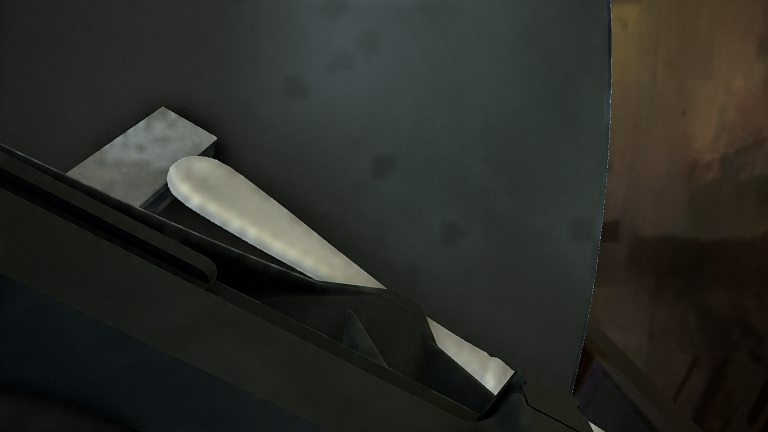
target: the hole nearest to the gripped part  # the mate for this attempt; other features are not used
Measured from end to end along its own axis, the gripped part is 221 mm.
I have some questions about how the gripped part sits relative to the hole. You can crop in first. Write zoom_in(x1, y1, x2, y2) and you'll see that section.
zoom_in(100, 70, 410, 380)
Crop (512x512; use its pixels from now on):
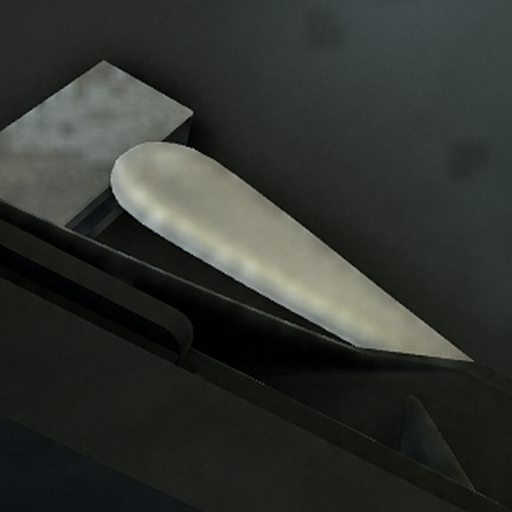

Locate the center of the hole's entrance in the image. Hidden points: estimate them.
(94, 218)

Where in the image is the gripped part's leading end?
(125, 154)

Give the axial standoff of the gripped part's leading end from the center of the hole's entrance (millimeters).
1 mm

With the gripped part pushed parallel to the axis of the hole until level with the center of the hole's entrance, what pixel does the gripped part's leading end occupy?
(121, 152)

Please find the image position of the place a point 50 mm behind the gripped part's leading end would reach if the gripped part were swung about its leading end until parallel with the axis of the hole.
(360, 287)

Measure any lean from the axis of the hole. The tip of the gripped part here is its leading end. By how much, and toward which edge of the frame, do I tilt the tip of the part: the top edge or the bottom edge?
4.0° toward the bottom edge

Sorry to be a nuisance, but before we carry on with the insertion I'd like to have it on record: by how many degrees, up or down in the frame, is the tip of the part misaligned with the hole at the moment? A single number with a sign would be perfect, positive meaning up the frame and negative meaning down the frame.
+4.0°

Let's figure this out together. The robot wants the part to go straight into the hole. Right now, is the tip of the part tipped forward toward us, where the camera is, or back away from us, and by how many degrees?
Back away from us, 3.3 degrees.

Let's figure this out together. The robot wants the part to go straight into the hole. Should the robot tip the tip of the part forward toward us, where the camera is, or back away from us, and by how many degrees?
Forward toward us, 3.3 degrees.

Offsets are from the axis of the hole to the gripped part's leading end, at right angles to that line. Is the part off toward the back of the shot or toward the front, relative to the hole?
Toward the front

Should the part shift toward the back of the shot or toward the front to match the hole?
Toward the back
